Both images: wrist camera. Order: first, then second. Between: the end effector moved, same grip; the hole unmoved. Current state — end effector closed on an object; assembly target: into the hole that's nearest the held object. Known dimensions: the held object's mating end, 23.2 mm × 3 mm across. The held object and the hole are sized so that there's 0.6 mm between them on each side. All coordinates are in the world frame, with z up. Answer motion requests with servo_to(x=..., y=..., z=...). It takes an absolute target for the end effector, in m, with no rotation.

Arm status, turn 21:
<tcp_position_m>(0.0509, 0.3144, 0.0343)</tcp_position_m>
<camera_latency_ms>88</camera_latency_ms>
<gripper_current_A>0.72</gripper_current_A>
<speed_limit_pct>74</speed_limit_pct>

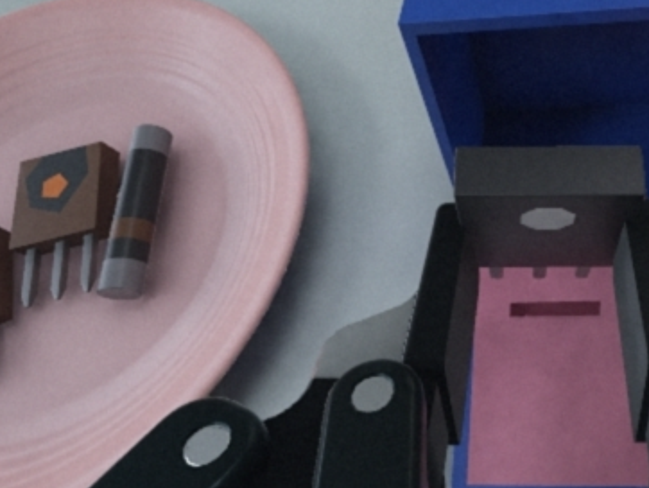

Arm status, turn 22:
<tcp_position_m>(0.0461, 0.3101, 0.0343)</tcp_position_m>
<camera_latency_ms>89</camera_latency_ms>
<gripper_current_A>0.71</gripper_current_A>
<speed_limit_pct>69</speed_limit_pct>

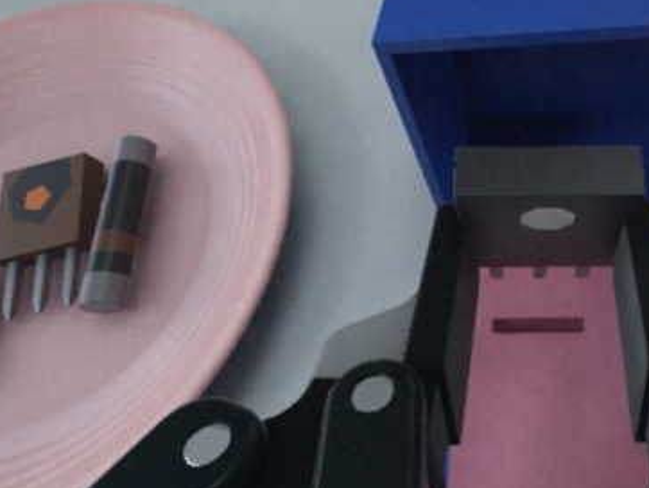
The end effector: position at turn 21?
(0.0509, 0.3144, 0.0343)
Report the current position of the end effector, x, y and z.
(0.0461, 0.3101, 0.0343)
